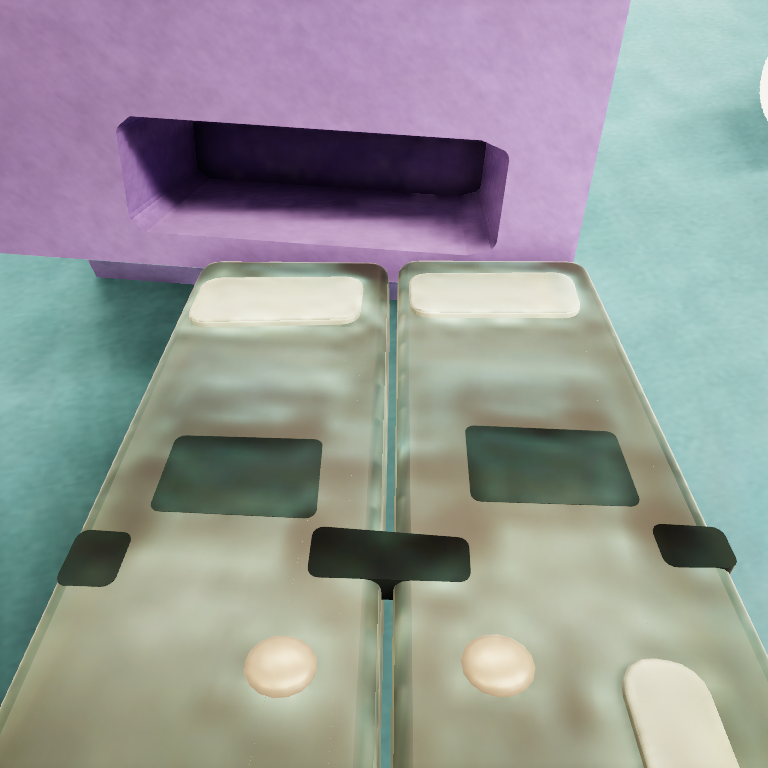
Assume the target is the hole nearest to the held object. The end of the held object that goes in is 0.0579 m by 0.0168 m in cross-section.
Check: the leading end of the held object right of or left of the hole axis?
Right

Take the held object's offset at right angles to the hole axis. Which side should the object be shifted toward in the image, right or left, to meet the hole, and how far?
Left, 17 mm

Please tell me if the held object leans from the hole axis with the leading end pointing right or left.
Left

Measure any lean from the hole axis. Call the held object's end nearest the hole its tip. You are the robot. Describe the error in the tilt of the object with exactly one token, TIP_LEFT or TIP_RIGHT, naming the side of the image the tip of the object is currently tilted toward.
TIP_LEFT

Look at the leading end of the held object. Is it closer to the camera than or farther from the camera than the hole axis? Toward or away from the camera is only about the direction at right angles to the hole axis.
Farther

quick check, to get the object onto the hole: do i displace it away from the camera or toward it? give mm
toward the camera, 11 mm

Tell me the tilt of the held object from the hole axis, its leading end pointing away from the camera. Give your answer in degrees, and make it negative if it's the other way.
-7

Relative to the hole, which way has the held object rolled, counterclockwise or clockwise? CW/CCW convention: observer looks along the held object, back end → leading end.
Counterclockwise
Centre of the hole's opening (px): (311,189)
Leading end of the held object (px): (392,299)
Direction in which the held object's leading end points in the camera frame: [0.02, -0.64, 0.77]
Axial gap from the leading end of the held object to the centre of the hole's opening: 0.5 cm
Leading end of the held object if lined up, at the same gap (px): (306,198)
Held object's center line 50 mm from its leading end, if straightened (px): (367,520)
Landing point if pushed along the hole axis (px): (394,286)
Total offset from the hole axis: 2.0 cm
